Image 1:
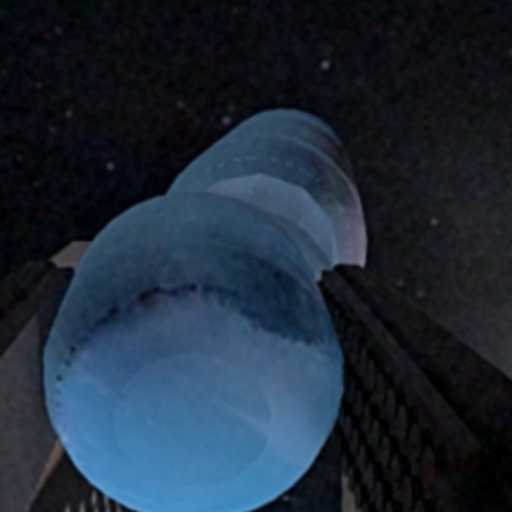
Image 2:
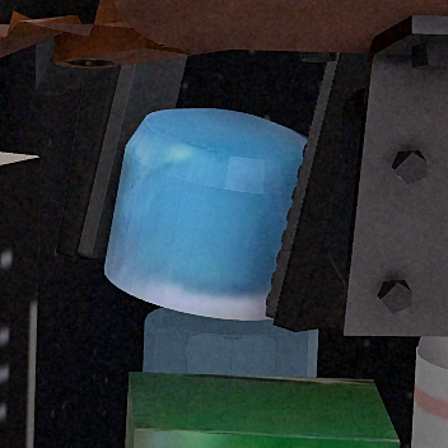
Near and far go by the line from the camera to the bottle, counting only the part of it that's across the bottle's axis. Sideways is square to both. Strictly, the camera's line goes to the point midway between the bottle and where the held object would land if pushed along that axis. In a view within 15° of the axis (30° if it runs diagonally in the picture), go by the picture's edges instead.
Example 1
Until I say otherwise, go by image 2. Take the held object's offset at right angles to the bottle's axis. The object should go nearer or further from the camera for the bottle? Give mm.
Nearer, 2.9 mm.
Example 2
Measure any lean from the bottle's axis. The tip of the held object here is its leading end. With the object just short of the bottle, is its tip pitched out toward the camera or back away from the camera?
Back away from the camera
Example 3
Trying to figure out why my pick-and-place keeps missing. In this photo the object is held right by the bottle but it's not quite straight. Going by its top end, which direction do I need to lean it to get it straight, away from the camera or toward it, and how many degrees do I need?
Away from the camera, 7°
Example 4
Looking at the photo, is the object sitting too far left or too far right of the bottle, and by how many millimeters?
Too far left, 5.6 mm
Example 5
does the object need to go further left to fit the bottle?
no
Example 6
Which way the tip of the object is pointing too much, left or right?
It points too much to the left.
